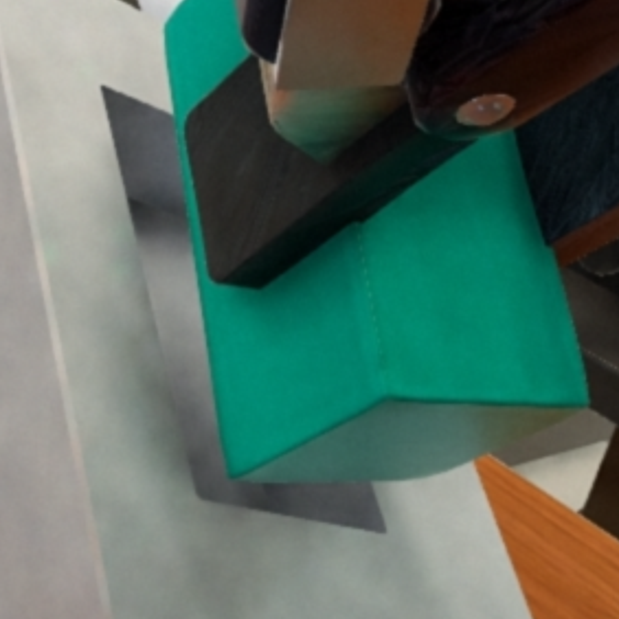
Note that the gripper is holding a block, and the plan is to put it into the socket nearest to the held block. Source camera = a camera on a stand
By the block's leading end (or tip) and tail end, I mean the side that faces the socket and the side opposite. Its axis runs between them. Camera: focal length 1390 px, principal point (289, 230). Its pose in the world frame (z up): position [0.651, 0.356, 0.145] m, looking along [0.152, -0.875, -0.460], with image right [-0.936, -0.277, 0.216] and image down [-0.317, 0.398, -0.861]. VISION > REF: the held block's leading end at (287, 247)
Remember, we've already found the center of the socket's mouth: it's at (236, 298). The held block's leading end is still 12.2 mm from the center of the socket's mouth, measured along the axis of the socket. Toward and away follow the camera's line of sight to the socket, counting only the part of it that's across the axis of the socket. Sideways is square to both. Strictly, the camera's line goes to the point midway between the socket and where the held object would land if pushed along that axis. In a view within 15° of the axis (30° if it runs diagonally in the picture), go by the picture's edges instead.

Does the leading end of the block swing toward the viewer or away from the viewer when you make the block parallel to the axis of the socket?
Toward

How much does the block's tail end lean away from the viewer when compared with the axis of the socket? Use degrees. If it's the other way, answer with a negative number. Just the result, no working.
-18

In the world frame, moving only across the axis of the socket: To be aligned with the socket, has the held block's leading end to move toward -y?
Yes

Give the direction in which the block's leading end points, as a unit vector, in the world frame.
[0.50, -0.31, -0.81]

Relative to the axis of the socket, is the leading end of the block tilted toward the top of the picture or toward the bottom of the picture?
Up

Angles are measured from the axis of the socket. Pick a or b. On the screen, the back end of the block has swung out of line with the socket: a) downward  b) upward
a

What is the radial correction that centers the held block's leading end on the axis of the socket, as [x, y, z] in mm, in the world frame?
[-1.1, -2.7, -0.7]

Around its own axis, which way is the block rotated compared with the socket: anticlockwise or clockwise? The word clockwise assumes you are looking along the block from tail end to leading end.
Anticlockwise

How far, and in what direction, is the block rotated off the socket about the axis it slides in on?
4 degrees counterclockwise

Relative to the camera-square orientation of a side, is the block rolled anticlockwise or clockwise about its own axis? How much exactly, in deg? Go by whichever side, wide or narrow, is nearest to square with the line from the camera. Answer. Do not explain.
Clockwise, 34 degrees

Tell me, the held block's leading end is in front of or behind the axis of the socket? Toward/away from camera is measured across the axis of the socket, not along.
In front

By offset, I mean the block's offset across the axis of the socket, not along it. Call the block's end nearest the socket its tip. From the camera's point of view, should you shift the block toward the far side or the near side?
The far side
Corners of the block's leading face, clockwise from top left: (155, 20), (338, 59), (425, 483), (224, 484)
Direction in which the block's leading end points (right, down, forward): [-0.55, 0.41, 0.72]
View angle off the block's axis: 43 degrees
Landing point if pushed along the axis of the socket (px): (222, 301)
